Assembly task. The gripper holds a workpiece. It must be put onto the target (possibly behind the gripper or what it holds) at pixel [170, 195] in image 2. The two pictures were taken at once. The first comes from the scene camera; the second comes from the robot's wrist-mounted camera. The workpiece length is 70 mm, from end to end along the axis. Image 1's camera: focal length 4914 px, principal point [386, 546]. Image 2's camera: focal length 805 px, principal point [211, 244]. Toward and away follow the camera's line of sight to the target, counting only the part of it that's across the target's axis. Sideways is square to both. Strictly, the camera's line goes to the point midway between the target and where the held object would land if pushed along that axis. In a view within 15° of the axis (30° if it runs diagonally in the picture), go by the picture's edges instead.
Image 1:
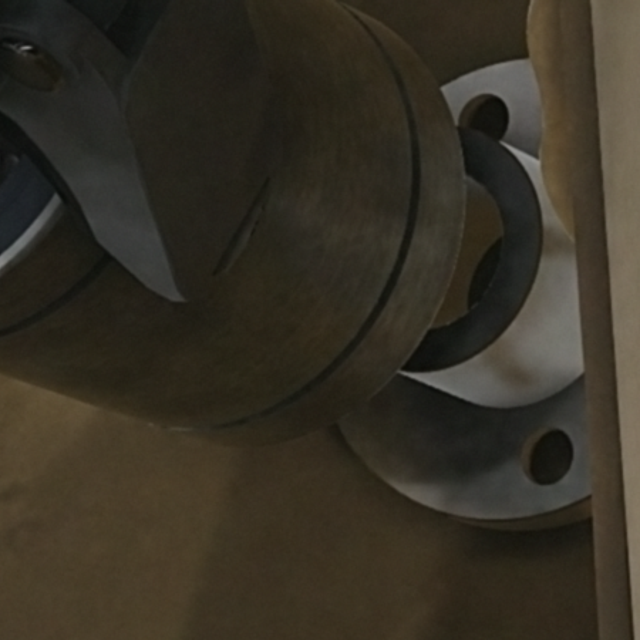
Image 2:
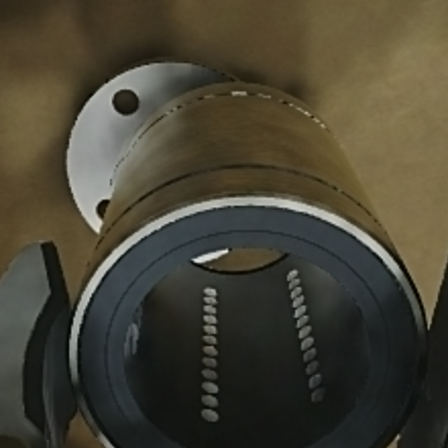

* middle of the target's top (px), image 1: [429, 248]
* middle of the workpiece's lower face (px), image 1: [267, 222]
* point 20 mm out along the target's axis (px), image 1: [339, 206]
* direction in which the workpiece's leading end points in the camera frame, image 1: [0.50, 0.16, 0.85]
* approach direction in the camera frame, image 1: [0.50, 0.17, 0.85]
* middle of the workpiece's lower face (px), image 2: [234, 197]
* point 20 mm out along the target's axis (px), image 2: [165, 228]
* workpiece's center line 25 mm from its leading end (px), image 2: [237, 241]
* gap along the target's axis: 10.2 mm
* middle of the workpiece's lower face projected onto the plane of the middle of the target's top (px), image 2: [233, 182]
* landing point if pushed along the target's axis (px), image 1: [314, 243]

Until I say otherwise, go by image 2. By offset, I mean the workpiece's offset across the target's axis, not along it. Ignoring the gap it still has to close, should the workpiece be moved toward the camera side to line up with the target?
No

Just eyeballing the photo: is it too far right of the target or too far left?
It's too far right.

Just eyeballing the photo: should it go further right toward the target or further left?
It should go further left.

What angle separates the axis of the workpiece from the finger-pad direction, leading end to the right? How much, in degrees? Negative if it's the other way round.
0

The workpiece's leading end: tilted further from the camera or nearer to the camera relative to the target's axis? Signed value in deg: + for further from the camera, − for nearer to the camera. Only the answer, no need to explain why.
1

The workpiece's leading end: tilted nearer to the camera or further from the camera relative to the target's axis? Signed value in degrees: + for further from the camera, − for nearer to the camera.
1

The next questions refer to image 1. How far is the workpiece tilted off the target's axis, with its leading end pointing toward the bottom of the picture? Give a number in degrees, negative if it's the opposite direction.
-1
